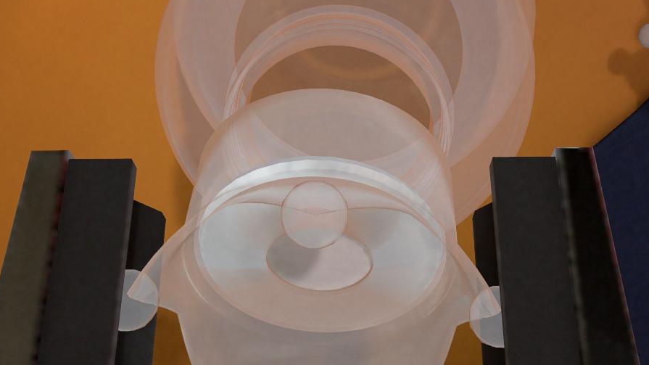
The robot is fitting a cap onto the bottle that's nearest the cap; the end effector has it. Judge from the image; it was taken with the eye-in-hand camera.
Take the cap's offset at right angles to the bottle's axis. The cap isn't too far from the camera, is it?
Yes, it is.
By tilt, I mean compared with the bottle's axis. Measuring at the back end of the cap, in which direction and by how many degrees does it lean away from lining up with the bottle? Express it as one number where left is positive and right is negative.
-3°
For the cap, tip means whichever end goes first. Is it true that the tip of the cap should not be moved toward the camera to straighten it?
Yes
